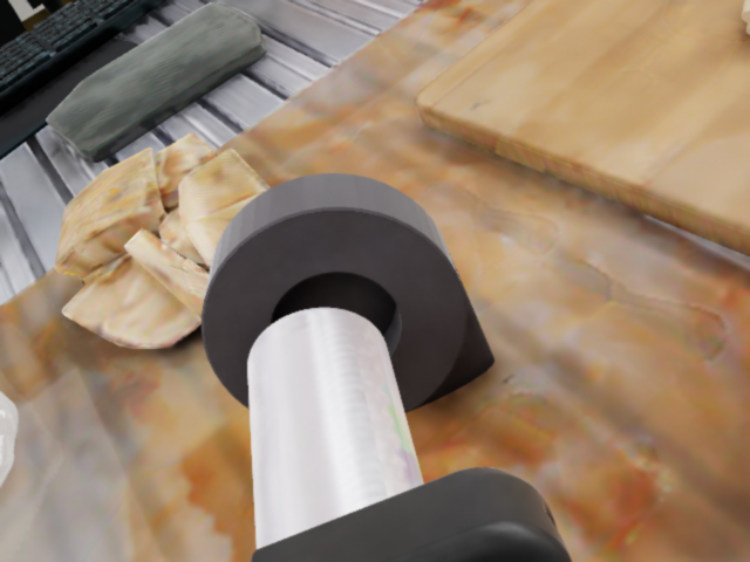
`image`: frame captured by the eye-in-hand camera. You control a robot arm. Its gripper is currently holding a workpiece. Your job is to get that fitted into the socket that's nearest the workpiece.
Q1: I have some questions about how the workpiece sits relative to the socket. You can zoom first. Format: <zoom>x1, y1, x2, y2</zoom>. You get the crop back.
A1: <zoom>110, 102, 570, 562</zoom>
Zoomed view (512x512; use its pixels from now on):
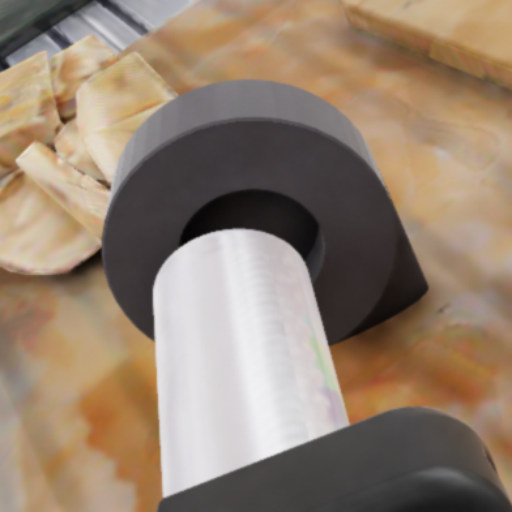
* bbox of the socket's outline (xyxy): [177, 189, 324, 313]
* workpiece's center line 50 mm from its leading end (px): [256, 440]
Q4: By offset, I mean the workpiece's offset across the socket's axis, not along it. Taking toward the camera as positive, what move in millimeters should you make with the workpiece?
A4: -5.3 mm
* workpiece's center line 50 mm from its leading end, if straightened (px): [238, 420]
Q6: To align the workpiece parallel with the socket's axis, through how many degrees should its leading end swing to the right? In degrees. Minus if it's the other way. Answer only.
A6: 3.9
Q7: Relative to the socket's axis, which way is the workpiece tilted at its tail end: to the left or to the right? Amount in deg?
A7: right, 3.9°
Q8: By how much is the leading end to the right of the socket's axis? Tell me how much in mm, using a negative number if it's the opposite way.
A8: -6.2
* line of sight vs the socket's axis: 32.2°
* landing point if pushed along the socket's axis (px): [229, 239]
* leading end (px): [231, 288]
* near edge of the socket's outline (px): [247, 189]
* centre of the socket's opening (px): [251, 253]
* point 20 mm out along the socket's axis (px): [255, 293]
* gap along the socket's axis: 24.5 mm
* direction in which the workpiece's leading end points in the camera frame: [-0.16, -0.59, 0.79]
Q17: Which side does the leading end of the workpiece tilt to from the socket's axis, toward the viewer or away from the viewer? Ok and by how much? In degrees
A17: toward, 8.0°
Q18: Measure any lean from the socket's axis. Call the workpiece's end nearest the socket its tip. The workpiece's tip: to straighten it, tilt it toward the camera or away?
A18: Away, by 8.0°.
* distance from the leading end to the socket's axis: 8.2 mm
